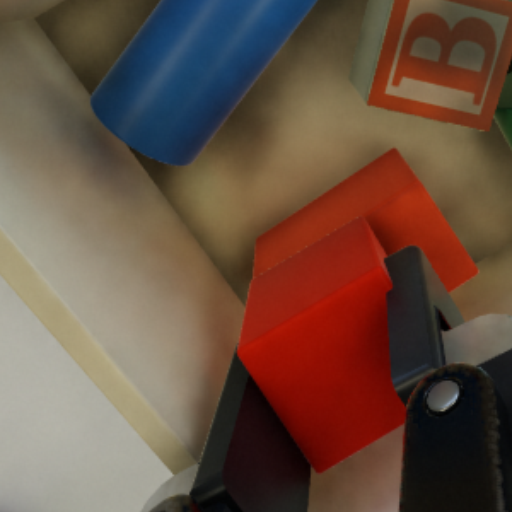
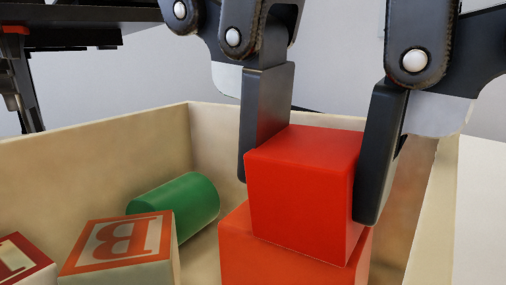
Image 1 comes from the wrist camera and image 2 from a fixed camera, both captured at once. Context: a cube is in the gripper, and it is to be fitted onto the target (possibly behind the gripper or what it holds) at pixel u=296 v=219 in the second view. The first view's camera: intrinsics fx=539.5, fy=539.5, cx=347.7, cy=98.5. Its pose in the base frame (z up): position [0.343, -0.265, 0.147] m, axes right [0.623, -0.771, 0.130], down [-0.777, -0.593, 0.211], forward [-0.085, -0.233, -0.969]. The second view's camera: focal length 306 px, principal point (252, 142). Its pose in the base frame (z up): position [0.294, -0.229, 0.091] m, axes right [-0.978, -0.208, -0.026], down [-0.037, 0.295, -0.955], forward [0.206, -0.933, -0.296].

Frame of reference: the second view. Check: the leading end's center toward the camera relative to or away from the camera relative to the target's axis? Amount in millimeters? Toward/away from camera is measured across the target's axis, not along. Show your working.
The second view: leading end at (313, 224), target at (296, 219)
The first view: leading end at (337, 297), target at (369, 284)
Let g be the gap along the axis, d the offset away from the second view's camera, and s the offset to the right in the second view
s ≈ 5.9 mm
In the second view it looks -1.4 mm out along the axis: 0.86 g + 0.52 d - 0.02 s = -1.4
In the first view it looks -7.9 mm across the axis (right is positive): 0.6 d - 0.8 s = -7.9
Solving: g = 1.7 mm, d = -5.3 mm
Answer: 5.3 mm toward
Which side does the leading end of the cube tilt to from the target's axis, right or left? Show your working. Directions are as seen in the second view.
Leading end at (313, 224)
20 mm back along its center line: (312, 170)
If it were straight, that would be at (315, 167)
The difference has a component of 3.7 px left
At about 3.33 px/mm, that's 3.7 / 3.33 = 1.1 mm
Its back end leans asin(1.1 / 20) = 3° that way, so its leading end points right
Answer: Right
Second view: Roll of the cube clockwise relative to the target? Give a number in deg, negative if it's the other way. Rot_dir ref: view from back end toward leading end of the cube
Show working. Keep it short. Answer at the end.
Across its leading end, its midline runs from (274, 212) to (359, 238)
Matched to the target, that would run from (272, 214) to (360, 236)
So it's rolled about 4° clockwise
Answer: 4
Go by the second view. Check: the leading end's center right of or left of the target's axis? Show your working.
Leading end at (313, 224), target at (296, 219)
Gap along the axis ≈ 1.8 mm
Pushed straight on, it lands at (313, 229)
Its miss has a component of 17.6 px right
Scale that way ≈ 2.99 px/mm
Offset = 17.6 / 2.99 = 5.9 mm
Answer: Right
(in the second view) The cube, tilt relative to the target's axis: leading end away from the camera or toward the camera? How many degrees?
5 degrees away
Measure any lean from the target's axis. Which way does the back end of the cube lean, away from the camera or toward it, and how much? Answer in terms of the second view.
Toward the camera, 5 degrees.
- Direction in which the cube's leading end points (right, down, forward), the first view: [-0.09, -0.12, 0.99]
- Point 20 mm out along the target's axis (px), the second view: (296, 165)
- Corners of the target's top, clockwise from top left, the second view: (216, 222), (257, 189), (375, 216), (356, 266)
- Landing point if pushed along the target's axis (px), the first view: (336, 292)
